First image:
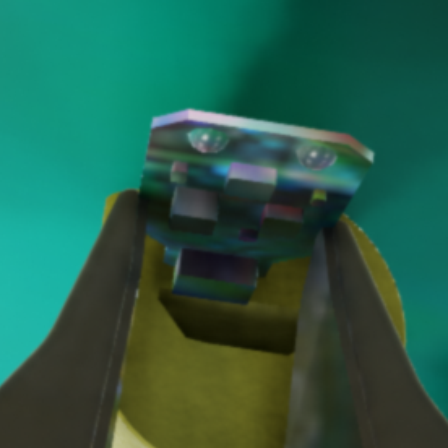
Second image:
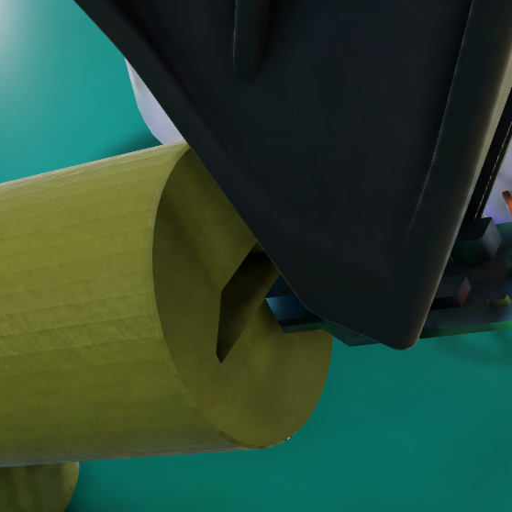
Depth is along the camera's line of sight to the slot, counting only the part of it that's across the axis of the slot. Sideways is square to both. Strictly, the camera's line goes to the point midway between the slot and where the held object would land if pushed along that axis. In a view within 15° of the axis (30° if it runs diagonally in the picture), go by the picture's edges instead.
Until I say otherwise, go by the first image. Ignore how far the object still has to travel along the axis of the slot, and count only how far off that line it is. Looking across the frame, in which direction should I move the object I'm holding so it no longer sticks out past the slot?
To the right.
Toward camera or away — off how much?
2.3 mm away from the camera.
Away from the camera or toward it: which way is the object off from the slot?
away
